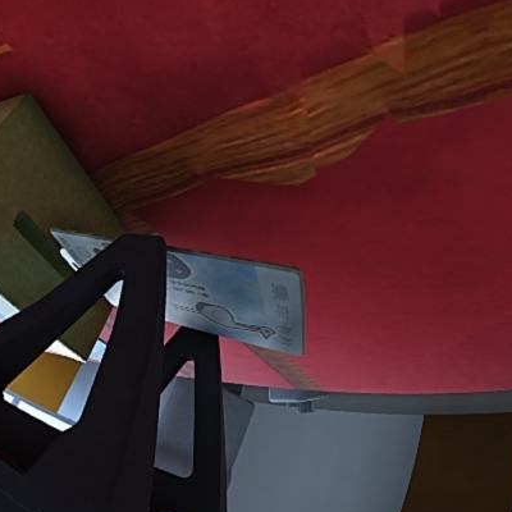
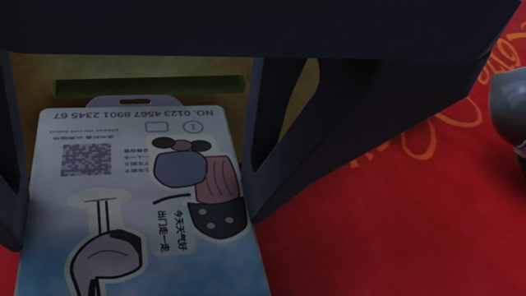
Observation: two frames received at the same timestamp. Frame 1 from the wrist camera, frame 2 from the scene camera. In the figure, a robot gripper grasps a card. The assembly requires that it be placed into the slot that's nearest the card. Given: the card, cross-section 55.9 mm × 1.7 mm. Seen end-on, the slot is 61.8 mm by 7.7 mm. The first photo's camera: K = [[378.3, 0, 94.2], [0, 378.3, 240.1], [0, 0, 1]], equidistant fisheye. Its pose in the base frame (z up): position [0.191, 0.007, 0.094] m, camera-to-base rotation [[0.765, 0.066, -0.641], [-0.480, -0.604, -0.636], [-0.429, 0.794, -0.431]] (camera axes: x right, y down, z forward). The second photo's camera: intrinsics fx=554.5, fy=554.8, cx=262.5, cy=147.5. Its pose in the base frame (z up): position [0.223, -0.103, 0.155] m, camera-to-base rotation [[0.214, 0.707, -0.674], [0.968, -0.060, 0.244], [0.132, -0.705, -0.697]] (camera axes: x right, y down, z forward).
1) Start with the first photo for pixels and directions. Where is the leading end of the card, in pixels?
(73, 267)

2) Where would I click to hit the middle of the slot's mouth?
(61, 263)

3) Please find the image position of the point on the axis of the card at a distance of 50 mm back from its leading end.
(175, 291)

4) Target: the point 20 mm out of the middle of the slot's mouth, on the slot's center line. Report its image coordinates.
(98, 269)

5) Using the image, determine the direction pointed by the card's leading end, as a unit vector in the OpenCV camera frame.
[-0.74, -0.13, 0.66]

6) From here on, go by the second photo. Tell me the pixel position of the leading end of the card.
(134, 95)

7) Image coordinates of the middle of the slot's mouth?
(153, 86)

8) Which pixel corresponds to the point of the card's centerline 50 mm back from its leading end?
(141, 210)

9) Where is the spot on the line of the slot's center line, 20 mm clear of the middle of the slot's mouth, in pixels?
(158, 128)

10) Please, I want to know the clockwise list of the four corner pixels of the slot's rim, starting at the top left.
(49, 79), (247, 74), (244, 92), (53, 99)

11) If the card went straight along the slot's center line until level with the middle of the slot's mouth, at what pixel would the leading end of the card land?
(134, 93)

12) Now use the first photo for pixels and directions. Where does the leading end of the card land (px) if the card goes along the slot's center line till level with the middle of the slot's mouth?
(71, 266)

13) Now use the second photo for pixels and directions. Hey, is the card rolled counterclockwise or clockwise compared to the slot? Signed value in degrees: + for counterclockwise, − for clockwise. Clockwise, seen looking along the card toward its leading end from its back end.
-1

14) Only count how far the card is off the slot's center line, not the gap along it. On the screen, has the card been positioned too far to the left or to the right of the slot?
It has been positioned too far to the left.

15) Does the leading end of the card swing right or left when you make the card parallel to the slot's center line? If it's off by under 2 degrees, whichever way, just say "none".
none

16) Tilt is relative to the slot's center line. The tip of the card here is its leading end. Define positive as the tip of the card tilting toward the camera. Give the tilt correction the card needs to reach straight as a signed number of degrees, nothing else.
4

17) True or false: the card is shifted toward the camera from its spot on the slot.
False

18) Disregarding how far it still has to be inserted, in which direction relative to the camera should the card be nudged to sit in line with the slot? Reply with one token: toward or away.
toward

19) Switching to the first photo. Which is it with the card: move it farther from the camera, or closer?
Move it closer to the camera, 6.5 mm.

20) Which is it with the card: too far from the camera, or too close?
Too far from the camera, 6.5 mm.
